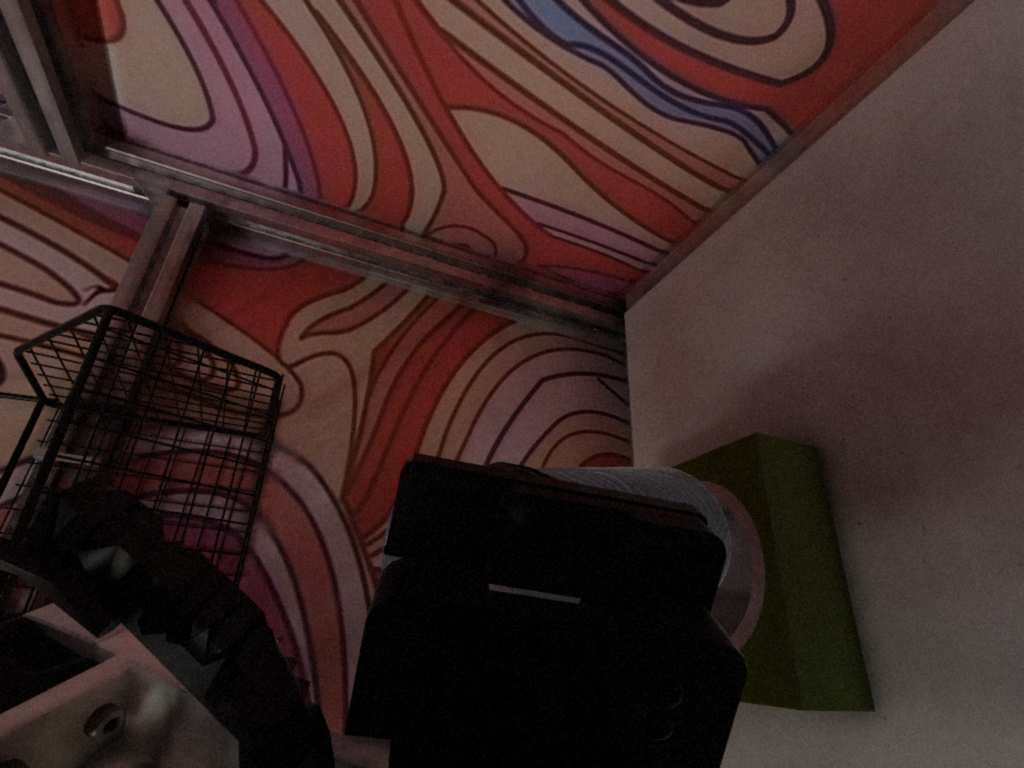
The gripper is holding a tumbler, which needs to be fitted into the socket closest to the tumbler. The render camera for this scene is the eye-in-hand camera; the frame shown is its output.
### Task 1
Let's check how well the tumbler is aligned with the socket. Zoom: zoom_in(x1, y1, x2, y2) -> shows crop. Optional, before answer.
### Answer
zoom_in(410, 418, 760, 768)
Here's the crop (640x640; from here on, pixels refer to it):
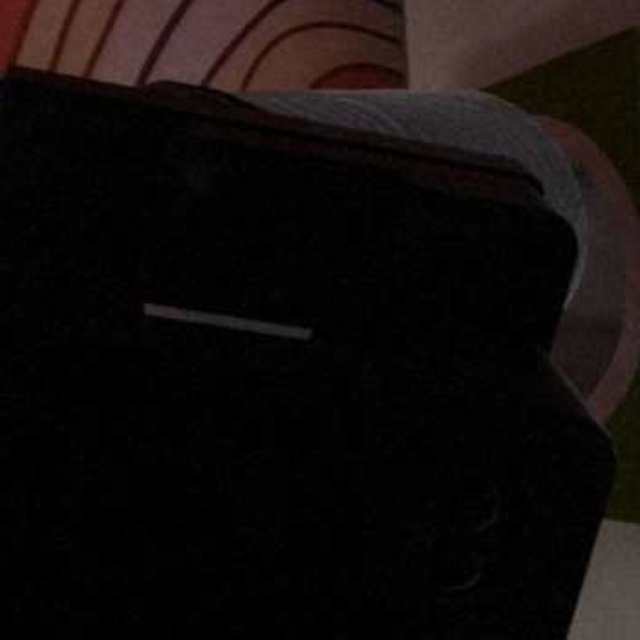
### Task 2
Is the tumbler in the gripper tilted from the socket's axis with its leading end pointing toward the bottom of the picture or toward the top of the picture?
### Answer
up
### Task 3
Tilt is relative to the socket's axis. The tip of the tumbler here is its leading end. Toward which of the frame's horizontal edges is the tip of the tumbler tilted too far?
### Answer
Toward the top edge
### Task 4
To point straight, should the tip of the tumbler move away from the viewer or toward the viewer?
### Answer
toward
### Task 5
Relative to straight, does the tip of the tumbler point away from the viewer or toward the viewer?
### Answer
away
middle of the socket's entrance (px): x=524, y=271
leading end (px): x=472, y=210
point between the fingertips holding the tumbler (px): x=142, y=302
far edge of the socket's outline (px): x=443, y=257
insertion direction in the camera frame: [0.92, 0.21, 0.33]
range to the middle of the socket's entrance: 30.5 cm
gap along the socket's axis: 19.1 mm
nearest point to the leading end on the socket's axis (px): x=468, y=264
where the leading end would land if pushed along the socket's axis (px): x=527, y=218
